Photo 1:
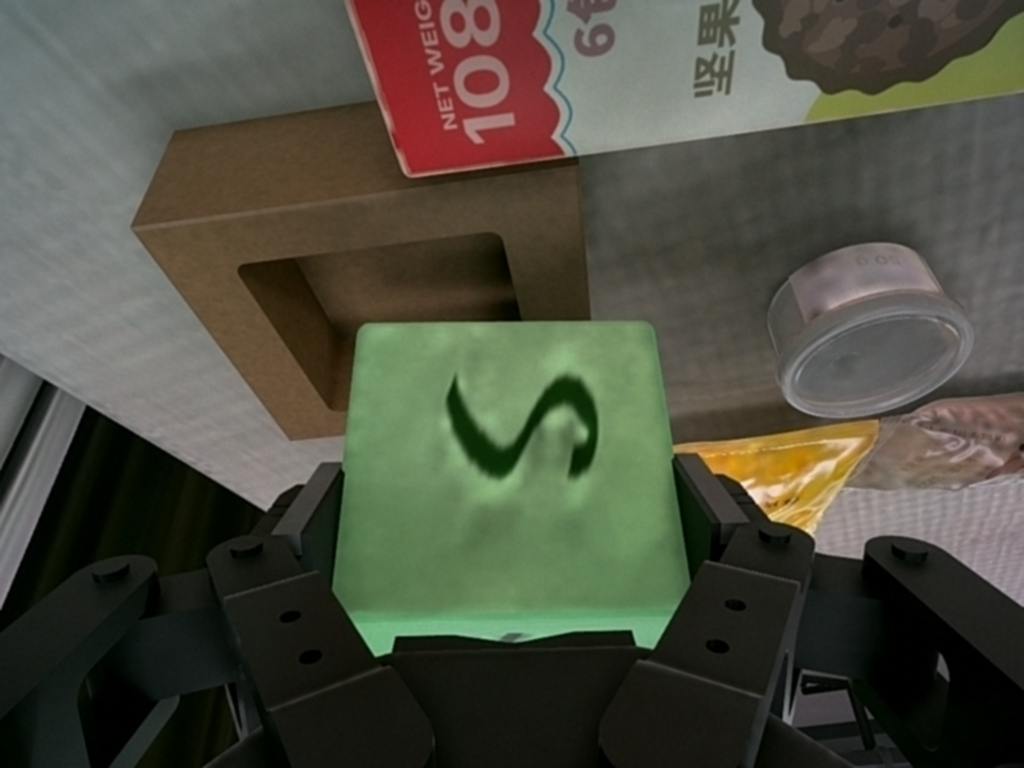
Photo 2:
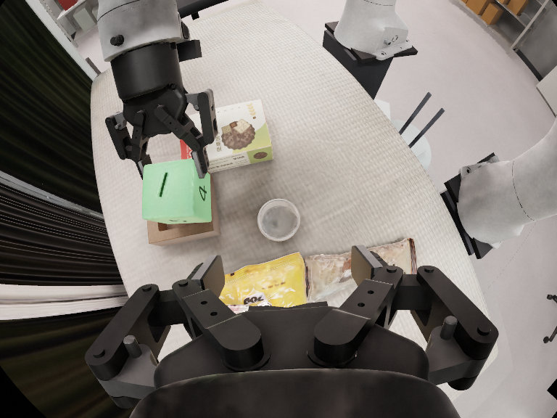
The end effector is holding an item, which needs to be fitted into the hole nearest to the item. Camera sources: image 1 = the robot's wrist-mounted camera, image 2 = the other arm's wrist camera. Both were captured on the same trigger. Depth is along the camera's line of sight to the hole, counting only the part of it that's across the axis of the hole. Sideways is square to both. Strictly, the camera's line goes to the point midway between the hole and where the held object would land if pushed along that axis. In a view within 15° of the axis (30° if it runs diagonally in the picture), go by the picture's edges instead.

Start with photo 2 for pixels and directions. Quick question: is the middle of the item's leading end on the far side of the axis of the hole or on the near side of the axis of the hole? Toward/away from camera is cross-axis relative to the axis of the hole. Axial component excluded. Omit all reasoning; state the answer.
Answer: near side

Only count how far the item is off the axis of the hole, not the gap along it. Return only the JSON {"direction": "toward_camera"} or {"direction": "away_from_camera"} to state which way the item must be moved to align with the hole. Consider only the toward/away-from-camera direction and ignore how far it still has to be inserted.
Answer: {"direction": "away_from_camera"}

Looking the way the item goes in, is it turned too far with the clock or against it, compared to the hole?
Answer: With it

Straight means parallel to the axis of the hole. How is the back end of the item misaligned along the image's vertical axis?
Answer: Tilted down

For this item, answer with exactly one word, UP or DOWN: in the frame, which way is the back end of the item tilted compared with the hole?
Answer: DOWN

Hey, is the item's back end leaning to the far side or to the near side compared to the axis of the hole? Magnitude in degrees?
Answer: near side, 3°

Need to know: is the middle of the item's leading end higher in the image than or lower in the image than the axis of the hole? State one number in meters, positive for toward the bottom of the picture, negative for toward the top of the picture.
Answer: -0.018
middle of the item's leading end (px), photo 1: [508, 391]
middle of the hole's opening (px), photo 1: [403, 335]
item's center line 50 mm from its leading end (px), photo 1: [512, 568]
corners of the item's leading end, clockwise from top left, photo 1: [358, 319], [660, 316], [617, 444], [395, 447]
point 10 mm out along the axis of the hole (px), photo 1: [400, 361]
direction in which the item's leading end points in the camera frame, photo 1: [-0.02, -0.85, 0.52]
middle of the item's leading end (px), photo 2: [188, 199]
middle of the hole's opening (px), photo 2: [175, 205]
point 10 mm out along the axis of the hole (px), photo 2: [173, 204]
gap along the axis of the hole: 0.023 m
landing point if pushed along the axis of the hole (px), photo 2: [193, 203]
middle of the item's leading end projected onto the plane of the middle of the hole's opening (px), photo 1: [506, 330]

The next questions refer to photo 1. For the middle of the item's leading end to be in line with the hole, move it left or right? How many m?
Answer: left, 0.031 m

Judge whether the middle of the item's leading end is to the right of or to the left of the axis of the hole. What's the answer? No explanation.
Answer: right
